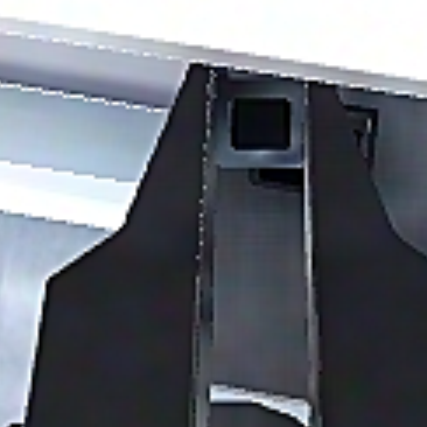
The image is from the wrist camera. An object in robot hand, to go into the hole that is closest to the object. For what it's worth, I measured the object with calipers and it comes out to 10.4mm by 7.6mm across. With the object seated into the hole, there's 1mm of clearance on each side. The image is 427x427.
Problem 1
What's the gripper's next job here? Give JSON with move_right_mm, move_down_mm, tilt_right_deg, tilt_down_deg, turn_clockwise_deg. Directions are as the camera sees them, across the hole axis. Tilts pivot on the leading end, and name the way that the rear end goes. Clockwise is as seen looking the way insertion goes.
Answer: {"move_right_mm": 6.3, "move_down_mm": -0.8, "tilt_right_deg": 1, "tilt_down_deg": 18, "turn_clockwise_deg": 9}
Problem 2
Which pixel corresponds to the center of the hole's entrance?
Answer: (313, 146)
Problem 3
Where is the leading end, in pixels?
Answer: (261, 137)
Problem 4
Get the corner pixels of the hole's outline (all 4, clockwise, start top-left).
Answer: (267, 97), (370, 114), (361, 197), (255, 179)
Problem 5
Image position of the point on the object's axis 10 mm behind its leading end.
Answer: (260, 91)
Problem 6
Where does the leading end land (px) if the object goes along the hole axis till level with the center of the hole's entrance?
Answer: (260, 153)
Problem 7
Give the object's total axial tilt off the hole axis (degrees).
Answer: 18.2°
